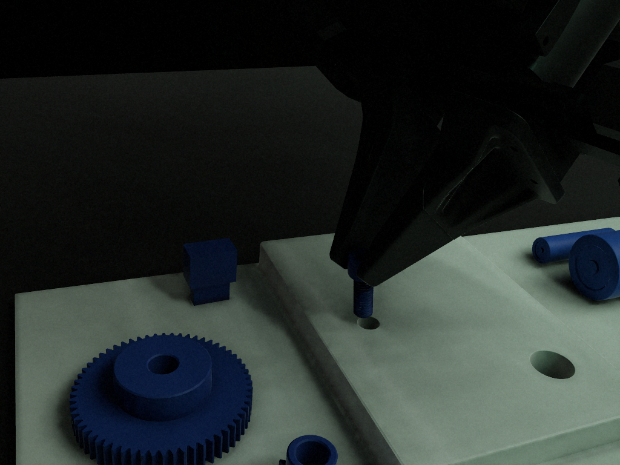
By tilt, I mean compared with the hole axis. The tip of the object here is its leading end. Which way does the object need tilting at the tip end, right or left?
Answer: Left

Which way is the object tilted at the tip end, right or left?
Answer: Right

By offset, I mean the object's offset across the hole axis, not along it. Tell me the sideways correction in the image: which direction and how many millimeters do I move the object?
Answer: Right, 3 mm

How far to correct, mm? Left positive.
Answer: -3 mm

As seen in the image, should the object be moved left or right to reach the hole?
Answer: Right

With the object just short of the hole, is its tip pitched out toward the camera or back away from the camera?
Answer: Back away from the camera
